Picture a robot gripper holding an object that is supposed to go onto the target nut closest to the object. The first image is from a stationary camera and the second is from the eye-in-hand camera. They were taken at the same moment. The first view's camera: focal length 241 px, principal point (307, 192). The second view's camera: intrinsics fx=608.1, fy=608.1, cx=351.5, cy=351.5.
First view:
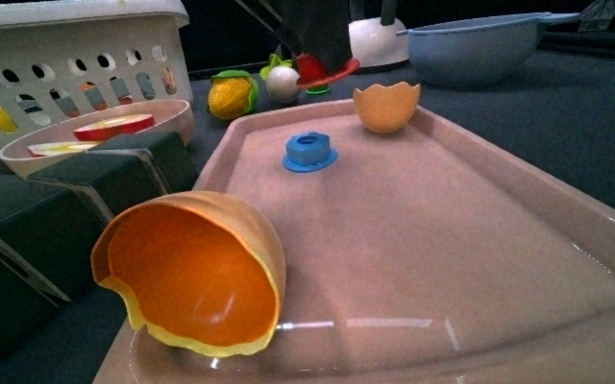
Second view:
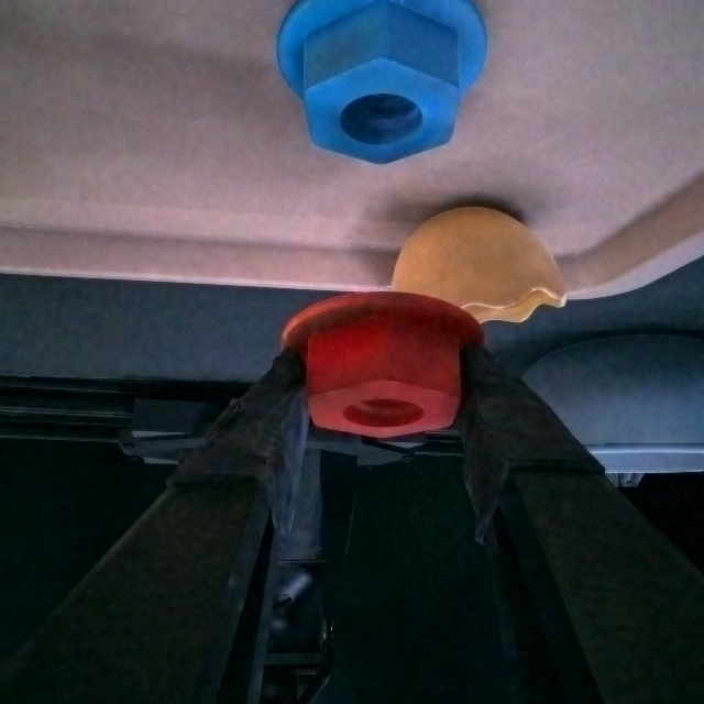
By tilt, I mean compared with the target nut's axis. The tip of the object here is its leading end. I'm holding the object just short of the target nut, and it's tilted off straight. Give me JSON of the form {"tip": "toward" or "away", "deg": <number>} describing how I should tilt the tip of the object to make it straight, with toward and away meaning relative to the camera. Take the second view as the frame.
{"tip": "toward", "deg": 11}
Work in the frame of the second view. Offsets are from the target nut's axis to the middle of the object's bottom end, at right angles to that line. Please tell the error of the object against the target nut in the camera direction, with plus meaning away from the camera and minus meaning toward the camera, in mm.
+15.2 mm
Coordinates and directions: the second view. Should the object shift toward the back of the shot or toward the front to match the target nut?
Toward the front
